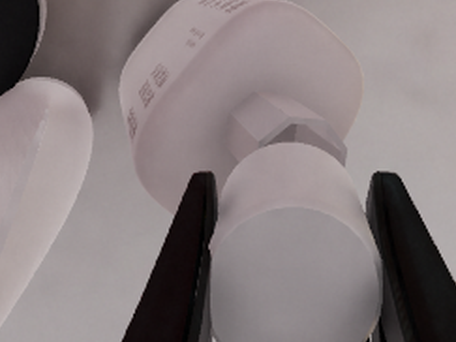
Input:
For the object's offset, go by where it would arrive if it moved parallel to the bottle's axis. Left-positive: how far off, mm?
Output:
6.3 mm
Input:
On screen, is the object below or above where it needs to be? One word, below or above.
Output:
below
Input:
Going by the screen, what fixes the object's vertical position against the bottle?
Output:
Bring it higher
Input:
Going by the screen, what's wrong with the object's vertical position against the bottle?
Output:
It's low
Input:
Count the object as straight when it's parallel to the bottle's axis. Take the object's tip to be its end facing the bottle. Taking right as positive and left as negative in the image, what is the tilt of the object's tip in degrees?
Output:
15°
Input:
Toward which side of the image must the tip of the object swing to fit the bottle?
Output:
Left
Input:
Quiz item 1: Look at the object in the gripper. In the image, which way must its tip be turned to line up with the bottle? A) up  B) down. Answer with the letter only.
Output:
A
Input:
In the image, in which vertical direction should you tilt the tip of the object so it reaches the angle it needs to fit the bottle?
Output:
Up
